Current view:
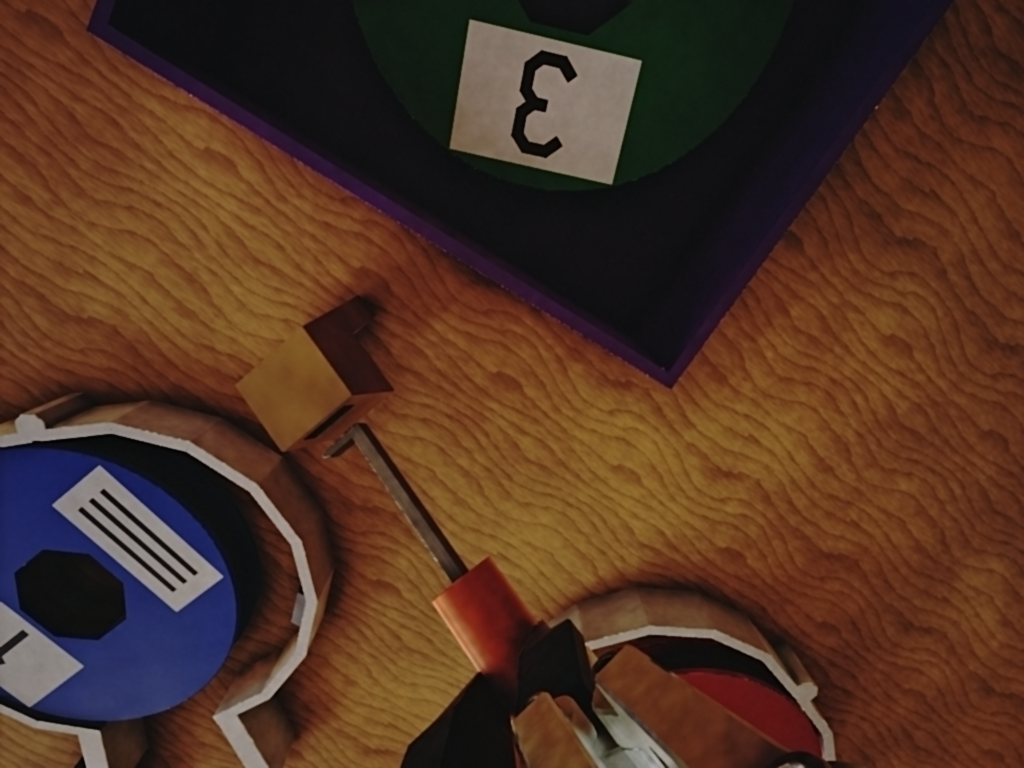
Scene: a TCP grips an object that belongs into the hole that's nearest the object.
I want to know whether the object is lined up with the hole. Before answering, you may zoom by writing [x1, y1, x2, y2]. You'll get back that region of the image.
[240, 390, 520, 670]
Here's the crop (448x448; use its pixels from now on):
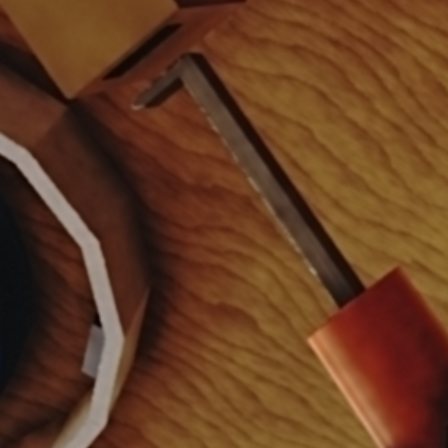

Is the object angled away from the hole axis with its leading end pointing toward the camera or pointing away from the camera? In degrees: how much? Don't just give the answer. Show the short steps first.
If it were straight, the object would be seen about 79° from end-on
It's seen about 71° from end-on
Its tail end leans 79 - 71 = 8° toward the camera, so its leading end points away from the camera
Final answer: Away, 8°

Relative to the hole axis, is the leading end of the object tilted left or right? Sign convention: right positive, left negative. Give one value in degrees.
+1
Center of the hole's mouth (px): (142,51)
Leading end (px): (165,76)
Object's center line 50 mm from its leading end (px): (330,319)
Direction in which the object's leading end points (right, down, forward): [-0.61, -0.76, 0.23]
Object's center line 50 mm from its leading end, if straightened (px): (335,312)
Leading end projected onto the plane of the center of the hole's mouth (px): (148,52)
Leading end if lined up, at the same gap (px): (160,76)
